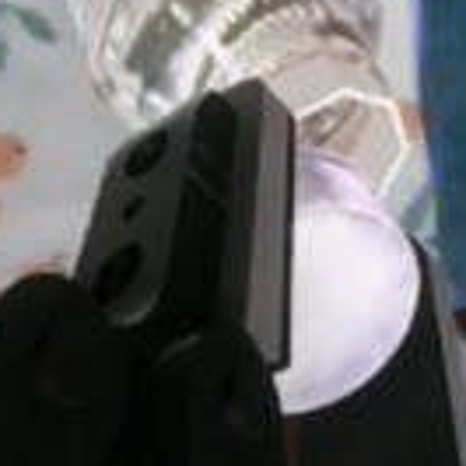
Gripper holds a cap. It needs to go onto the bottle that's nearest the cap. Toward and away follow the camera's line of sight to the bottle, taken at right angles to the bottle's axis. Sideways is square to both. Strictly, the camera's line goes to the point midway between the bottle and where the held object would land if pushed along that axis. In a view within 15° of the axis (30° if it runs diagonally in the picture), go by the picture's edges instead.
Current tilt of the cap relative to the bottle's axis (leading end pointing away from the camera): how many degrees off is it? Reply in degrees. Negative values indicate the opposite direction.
6
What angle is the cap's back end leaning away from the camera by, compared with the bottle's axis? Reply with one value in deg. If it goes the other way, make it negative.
-6
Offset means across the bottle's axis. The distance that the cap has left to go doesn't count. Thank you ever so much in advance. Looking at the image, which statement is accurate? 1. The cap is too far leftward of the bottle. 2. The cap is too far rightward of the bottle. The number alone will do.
1
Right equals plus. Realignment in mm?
14.0 mm
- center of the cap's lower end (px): (277, 248)
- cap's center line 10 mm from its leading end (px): (300, 296)
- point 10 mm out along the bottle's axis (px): (365, 200)
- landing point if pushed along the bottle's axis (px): (248, 194)
